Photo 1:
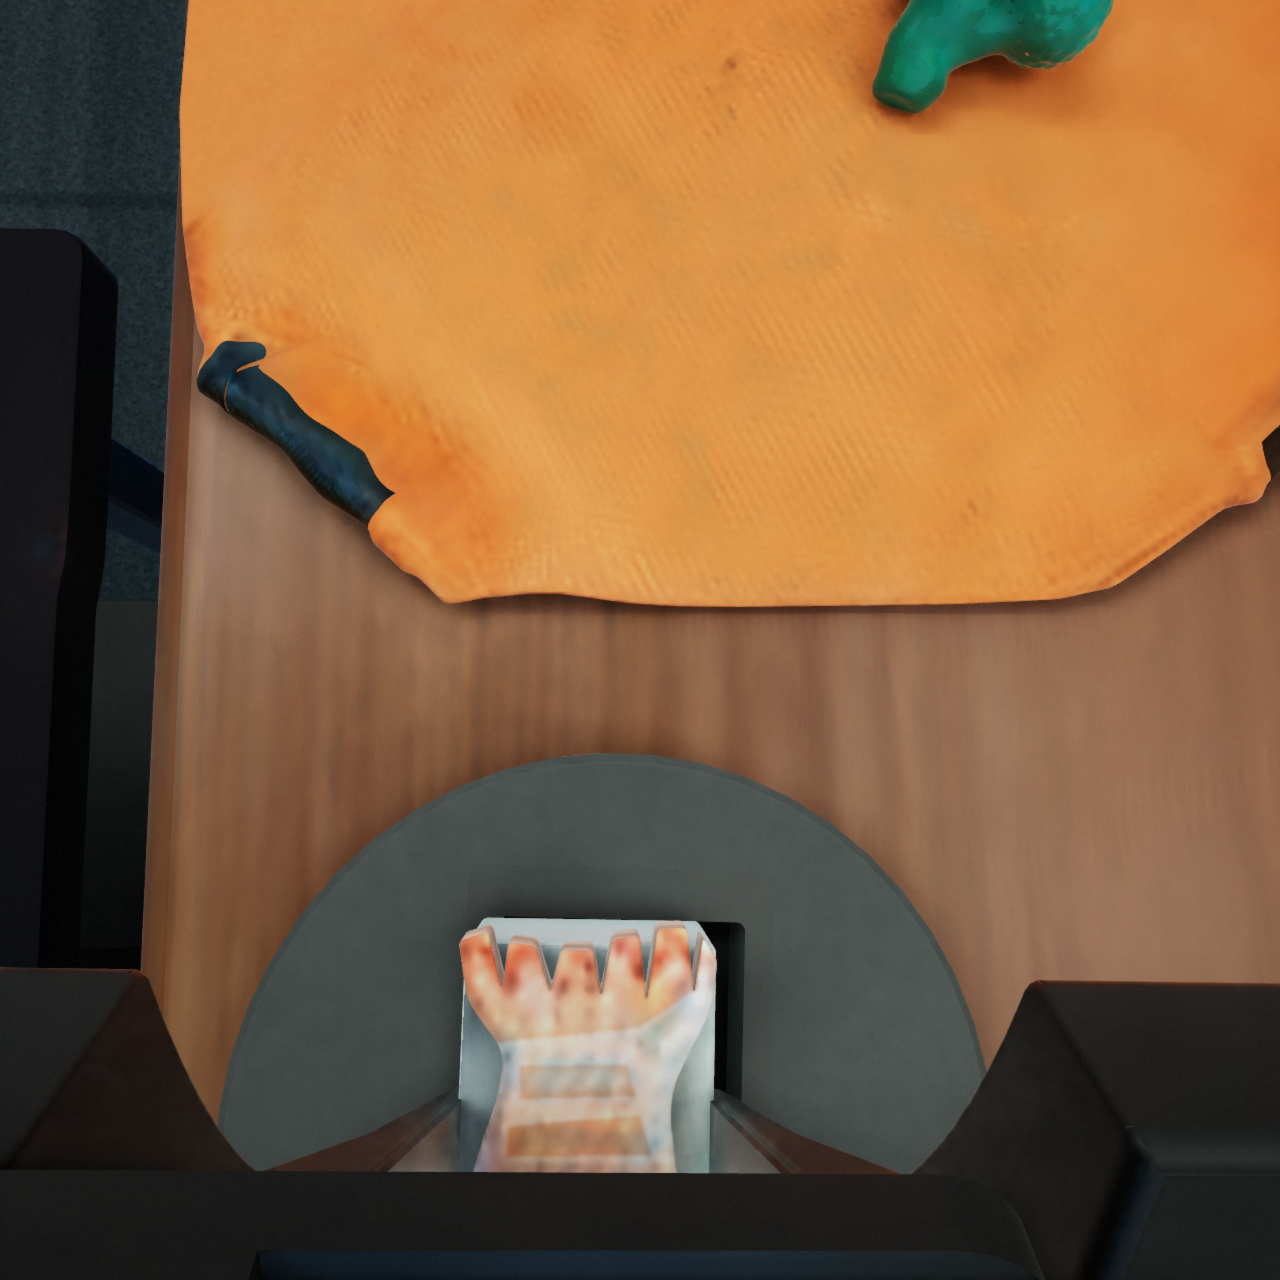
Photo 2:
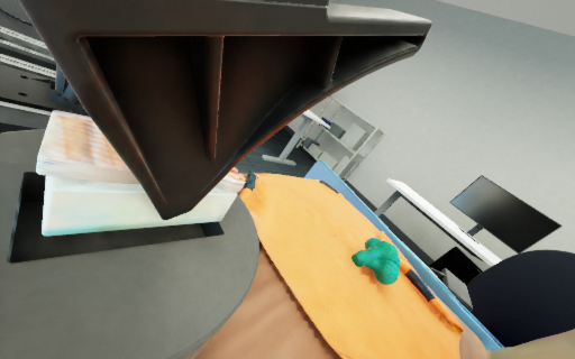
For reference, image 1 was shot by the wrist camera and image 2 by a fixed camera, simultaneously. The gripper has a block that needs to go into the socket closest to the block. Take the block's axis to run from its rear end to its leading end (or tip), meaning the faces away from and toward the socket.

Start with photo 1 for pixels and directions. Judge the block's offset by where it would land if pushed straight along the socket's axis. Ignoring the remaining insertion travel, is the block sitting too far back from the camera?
No.
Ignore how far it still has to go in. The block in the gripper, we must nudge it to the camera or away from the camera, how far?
Away from the camera, 3 mm.
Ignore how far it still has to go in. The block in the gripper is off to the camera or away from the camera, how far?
To the camera, 3 mm.
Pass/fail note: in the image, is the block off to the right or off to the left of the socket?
Off to the left
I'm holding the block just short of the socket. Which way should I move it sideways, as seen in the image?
Right.
